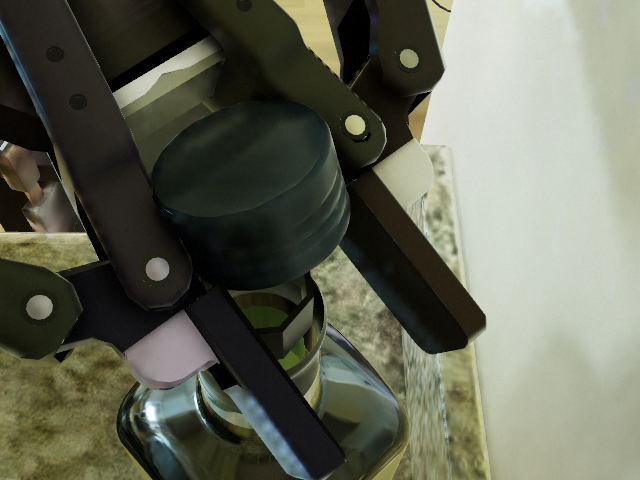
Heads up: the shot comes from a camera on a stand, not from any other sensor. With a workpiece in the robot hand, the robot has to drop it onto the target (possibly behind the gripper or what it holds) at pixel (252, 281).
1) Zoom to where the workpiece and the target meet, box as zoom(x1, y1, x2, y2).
zoom(120, 80, 400, 360)
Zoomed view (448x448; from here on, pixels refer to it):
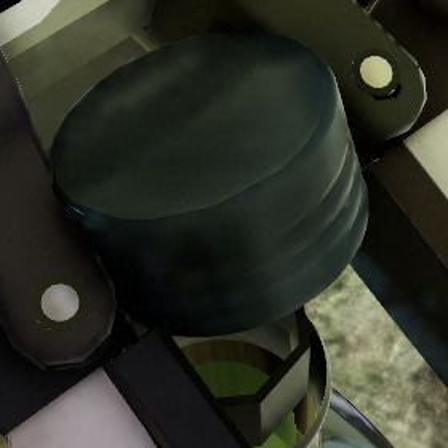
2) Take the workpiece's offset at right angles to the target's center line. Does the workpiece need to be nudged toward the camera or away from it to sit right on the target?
Away from it
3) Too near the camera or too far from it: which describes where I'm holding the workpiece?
Too near the camera.
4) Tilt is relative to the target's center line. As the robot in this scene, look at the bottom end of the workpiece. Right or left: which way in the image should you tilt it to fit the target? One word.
left
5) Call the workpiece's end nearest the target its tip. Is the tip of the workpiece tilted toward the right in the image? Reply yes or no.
yes
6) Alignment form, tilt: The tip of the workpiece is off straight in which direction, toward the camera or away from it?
The tip is off straight by 15° toward the camera.
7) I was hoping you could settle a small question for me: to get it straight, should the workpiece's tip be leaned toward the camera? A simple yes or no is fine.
No
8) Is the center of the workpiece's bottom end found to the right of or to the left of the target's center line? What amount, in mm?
3.5 mm right
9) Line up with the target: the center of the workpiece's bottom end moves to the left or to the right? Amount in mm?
3.5 mm left
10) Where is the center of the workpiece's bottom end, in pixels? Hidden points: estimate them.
(234, 232)
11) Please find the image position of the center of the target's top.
(211, 322)
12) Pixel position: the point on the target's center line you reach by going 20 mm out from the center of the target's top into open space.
(205, 241)
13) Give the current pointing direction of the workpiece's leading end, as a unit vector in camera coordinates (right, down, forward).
[0.24, 0.69, 0.68]
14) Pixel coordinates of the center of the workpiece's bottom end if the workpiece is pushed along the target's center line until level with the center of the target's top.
(238, 325)
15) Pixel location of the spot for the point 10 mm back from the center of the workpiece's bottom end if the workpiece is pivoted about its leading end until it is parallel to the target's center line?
(232, 182)
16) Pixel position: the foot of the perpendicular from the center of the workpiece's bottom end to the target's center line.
(203, 228)
